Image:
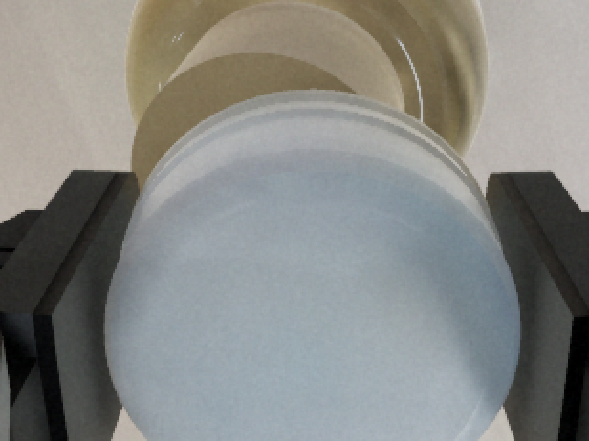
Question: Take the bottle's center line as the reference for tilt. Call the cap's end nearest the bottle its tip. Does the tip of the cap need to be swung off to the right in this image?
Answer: Yes.
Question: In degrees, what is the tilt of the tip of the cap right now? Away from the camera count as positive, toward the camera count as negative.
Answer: +6°
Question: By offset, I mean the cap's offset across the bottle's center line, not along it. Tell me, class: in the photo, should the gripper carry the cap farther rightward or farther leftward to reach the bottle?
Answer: It should carry it farther leftward.
